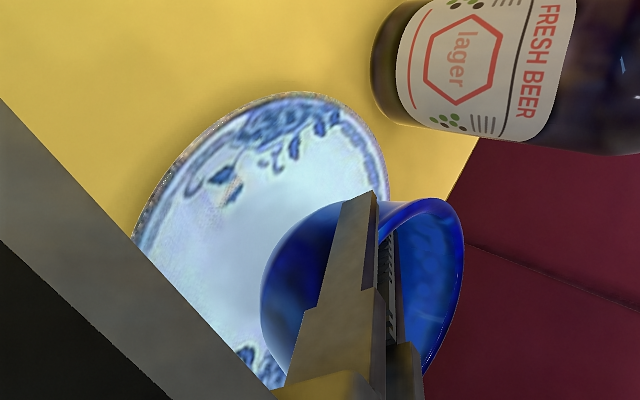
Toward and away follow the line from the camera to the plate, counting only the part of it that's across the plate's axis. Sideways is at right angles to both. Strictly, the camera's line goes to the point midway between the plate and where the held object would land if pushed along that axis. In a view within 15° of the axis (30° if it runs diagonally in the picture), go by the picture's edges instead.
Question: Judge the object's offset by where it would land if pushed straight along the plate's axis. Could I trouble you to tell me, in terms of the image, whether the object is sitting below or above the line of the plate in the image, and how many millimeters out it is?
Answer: Above, 1.2 mm
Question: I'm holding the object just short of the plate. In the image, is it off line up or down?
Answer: up
